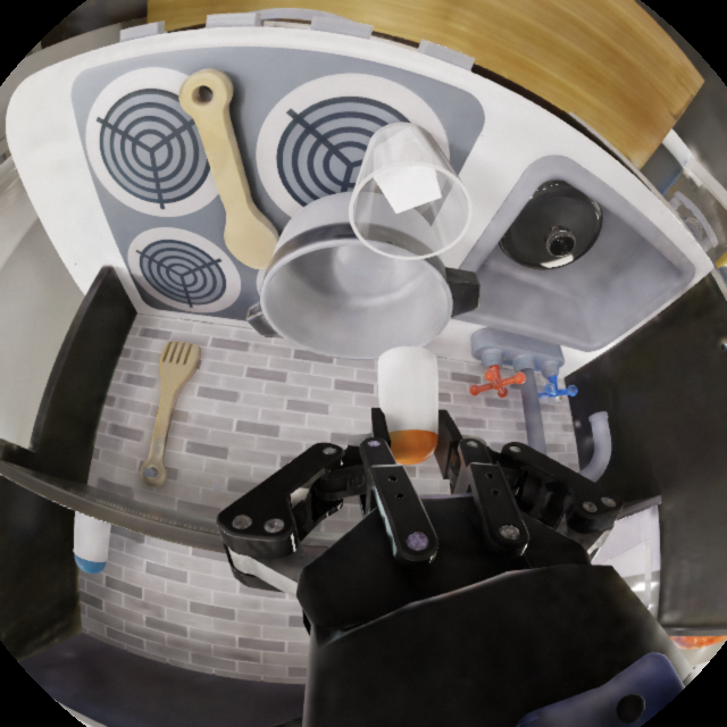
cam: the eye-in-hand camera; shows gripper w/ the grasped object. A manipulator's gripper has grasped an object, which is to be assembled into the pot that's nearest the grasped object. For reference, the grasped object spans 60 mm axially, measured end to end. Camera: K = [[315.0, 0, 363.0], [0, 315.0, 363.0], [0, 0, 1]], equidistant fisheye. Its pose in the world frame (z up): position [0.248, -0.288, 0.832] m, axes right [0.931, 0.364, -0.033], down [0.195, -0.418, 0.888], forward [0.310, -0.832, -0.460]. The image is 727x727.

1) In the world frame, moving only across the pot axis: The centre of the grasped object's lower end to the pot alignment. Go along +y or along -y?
-y
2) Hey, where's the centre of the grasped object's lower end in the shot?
[407, 360]
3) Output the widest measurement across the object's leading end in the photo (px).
58 px
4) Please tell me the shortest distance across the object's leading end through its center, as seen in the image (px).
28 px
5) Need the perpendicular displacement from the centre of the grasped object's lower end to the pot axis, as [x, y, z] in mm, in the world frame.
[-27.7, -15.5, 0.0]
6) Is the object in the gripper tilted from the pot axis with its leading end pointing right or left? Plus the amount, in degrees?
0 degrees
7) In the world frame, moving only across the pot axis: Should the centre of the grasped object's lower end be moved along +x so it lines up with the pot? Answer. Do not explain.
No
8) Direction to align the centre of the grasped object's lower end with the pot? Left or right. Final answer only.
Left
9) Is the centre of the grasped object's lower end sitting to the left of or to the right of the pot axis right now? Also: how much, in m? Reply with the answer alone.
Right, 0.0316 m
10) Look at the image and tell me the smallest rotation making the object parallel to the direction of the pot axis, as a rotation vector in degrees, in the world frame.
[1, 0, 0]
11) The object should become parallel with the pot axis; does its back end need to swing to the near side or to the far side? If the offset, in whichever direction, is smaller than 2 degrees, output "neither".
neither
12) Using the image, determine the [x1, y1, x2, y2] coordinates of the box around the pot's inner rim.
[264, 246, 447, 358]
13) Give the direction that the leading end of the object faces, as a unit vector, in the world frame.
[0.00, -0.01, -1.00]
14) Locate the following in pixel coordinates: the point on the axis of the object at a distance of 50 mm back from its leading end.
[409, 445]
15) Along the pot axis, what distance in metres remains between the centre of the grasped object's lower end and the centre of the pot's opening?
0.0338 m
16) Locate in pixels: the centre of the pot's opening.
[355, 315]
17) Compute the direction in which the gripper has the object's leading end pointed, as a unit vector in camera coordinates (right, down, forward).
[0.03, -0.88, 0.47]
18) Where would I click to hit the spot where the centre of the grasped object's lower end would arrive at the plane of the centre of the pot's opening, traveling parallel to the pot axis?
[405, 313]
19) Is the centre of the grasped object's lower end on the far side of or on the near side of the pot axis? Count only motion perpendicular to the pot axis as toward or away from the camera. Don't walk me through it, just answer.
Near side
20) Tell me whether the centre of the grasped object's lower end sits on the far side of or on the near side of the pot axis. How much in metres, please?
Near side, 0.0030 m
